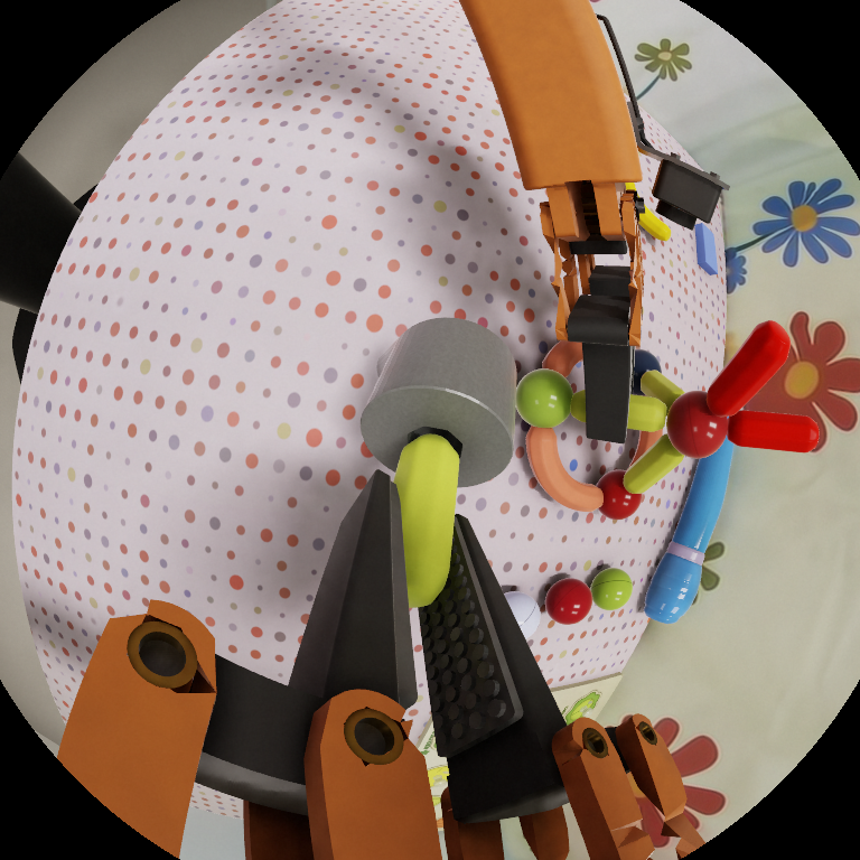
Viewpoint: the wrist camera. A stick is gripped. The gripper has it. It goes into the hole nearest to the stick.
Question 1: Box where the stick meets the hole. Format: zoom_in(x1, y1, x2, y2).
zoom_in(270, 330, 570, 630)
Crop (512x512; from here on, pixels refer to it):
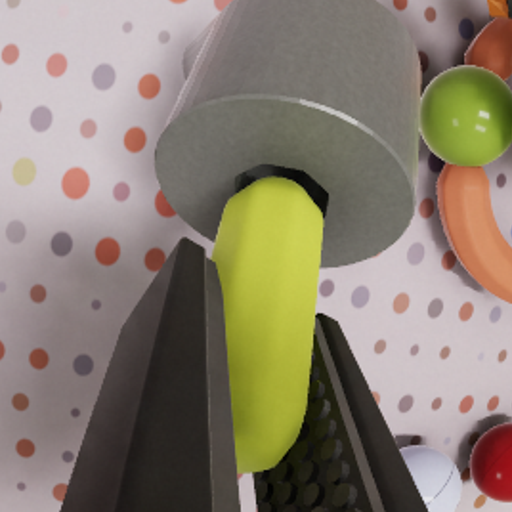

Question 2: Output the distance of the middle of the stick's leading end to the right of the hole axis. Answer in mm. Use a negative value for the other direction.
-0.5
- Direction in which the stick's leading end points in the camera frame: [0.12, -0.59, 0.80]

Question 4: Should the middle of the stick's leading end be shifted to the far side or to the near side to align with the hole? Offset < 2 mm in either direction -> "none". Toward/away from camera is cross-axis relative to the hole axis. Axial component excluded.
none

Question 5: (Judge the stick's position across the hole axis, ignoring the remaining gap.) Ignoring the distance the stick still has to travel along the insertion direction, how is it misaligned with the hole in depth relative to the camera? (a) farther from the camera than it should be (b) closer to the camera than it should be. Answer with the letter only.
b
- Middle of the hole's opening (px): (280, 197)
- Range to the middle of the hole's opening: 11.6 cm
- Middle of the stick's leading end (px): (277, 201)

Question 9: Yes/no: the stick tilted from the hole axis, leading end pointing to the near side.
No

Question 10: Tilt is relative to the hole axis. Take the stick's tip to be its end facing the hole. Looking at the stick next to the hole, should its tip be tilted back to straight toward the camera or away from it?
Its tip should be tilted back toward the camera.
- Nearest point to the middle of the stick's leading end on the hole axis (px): (278, 206)
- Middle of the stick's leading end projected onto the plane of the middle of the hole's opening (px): (279, 192)

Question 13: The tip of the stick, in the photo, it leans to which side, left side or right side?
left

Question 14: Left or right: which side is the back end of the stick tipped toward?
Right
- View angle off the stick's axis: 40.0 deg
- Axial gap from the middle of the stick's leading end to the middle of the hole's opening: 2.2 mm
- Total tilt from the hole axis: 13.5 deg
